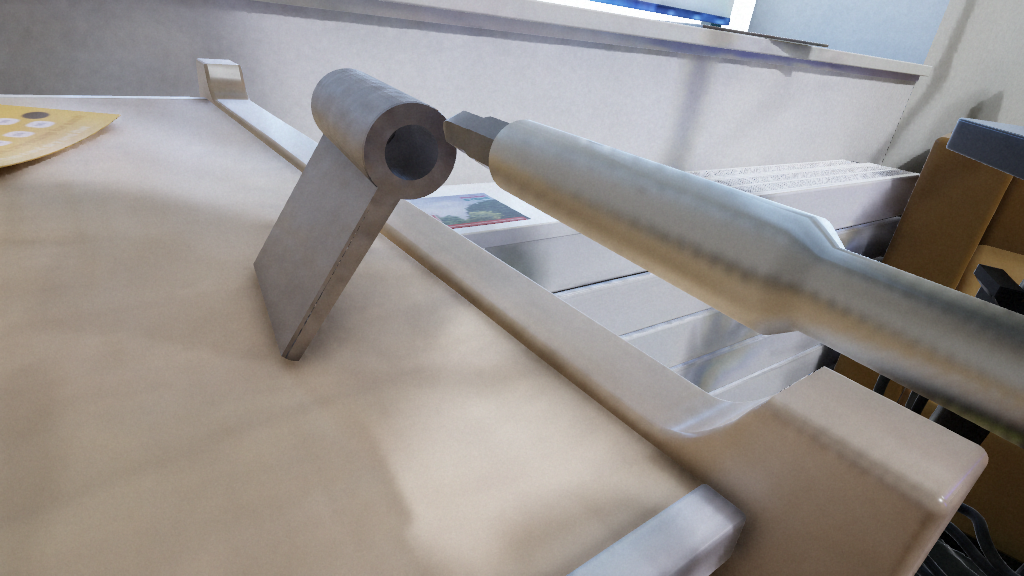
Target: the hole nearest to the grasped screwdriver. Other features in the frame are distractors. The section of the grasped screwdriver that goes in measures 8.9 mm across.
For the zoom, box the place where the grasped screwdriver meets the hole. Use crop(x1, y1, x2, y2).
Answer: crop(330, 0, 580, 250)
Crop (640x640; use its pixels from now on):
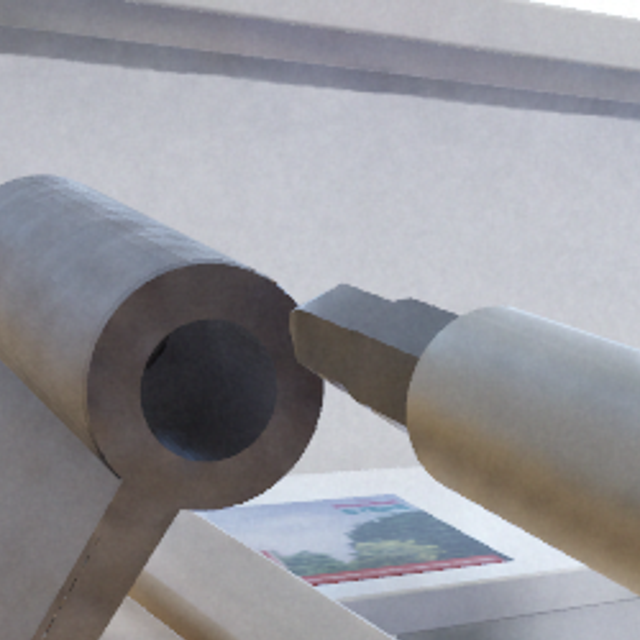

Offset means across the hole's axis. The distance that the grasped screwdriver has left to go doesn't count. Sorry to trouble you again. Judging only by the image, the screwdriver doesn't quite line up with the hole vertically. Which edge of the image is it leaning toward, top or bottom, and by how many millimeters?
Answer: Top, 8 mm

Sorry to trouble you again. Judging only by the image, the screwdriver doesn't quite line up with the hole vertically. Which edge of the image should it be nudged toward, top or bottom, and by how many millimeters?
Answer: Bottom, 8 mm

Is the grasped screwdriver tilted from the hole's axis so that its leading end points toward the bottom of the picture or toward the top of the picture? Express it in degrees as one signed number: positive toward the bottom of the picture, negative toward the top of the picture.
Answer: 1

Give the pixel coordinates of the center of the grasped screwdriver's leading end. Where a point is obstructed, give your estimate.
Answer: (303, 320)

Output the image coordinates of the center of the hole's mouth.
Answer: (210, 391)

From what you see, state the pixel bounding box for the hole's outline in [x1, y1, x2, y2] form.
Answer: [140, 318, 277, 461]

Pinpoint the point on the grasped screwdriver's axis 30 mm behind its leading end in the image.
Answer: (587, 446)

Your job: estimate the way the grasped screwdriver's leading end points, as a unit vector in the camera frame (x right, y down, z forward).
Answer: [-0.49, -0.40, 0.77]

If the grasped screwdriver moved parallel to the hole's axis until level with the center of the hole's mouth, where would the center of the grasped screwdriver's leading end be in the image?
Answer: (219, 274)

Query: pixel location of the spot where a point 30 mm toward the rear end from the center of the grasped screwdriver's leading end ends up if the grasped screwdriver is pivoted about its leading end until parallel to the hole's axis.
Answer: (576, 465)

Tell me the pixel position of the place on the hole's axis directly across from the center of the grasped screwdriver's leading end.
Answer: (290, 450)
